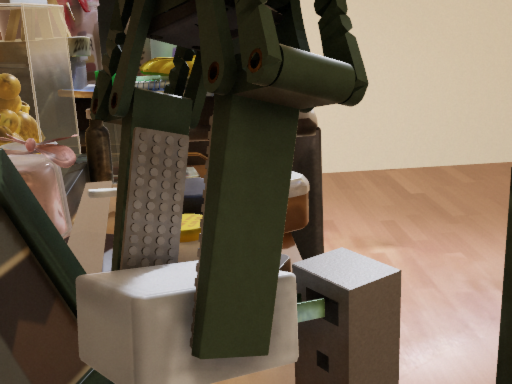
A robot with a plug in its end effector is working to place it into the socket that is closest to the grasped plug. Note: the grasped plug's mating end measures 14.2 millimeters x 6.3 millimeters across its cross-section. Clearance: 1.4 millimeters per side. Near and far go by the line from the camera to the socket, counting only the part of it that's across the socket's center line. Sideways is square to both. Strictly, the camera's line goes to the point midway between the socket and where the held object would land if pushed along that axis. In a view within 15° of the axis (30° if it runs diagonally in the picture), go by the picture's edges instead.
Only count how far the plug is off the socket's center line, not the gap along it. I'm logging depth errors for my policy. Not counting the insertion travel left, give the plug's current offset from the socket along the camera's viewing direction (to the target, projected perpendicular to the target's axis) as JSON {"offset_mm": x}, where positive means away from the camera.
{"offset_mm": -0.9}
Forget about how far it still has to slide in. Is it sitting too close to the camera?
Yes
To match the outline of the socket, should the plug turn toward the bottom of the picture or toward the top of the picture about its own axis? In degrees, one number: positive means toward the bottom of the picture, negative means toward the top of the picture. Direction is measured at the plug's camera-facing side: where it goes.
12
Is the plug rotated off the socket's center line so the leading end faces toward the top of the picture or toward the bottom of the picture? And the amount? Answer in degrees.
down, 8°
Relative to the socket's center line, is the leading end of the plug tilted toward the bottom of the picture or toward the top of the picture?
down
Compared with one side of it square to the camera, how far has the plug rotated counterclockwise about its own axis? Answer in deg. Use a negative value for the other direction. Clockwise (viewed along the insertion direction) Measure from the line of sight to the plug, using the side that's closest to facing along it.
-15
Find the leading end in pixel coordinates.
[312, 304]
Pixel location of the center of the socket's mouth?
[321, 306]
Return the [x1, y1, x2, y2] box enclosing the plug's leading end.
[299, 292, 325, 317]
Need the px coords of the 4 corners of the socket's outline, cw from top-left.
[305, 286], [338, 302], [338, 327], [306, 309]
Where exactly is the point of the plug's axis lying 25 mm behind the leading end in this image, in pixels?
[252, 316]
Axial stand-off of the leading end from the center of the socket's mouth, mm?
4.3 mm
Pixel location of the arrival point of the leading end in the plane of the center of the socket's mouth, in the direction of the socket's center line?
[321, 301]
